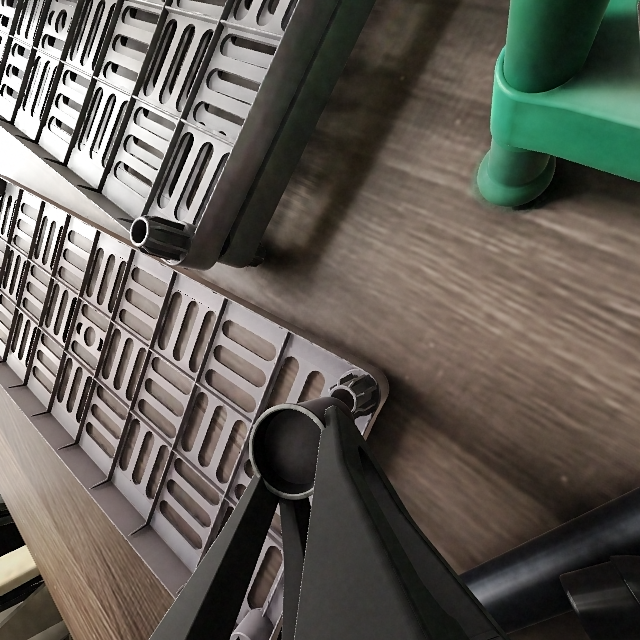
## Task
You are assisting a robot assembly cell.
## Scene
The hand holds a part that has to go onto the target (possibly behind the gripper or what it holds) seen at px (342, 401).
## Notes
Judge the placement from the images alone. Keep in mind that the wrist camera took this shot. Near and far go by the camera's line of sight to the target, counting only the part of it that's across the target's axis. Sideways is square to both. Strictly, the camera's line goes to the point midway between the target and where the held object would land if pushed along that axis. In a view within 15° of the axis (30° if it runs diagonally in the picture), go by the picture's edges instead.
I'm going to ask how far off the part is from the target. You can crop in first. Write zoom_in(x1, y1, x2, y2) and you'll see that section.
zoom_in(230, 330, 380, 480)
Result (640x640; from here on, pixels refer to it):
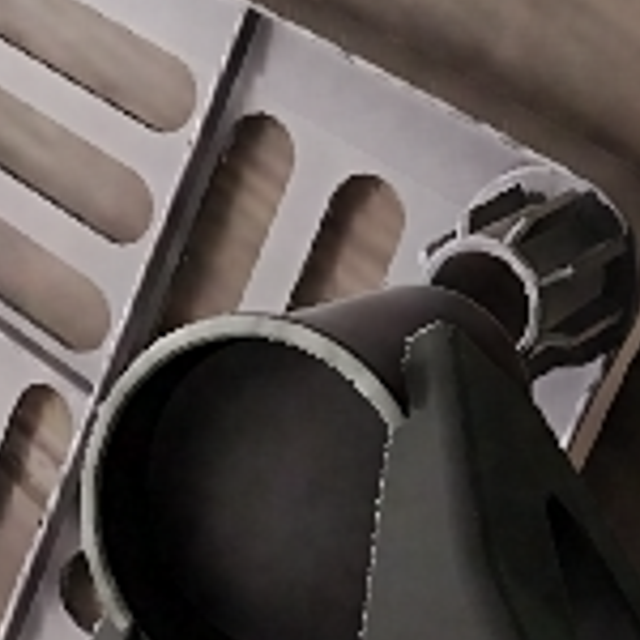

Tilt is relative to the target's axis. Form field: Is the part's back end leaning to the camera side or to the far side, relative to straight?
The back end leans 8° to the camera side.

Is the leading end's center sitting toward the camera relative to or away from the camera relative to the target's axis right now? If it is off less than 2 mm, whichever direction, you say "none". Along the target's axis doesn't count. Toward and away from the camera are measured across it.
away

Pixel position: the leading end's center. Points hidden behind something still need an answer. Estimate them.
(424, 399)

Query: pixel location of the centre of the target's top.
(479, 304)

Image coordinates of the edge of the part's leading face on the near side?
(520, 345)

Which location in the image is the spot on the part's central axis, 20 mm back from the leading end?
(351, 448)

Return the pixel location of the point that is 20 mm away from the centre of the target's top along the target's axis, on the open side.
(395, 347)

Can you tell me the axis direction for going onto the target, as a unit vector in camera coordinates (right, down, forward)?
[0.45, 0.03, 0.89]

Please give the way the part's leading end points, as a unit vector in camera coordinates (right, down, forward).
[0.33, 0.10, 0.94]

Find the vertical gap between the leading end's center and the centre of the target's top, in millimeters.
10.9 mm

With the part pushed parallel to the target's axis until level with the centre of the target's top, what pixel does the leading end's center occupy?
(467, 372)

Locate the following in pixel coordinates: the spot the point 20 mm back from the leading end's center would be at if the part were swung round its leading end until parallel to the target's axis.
(325, 460)

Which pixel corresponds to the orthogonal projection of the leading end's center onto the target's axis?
(436, 326)

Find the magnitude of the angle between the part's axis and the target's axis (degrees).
8°
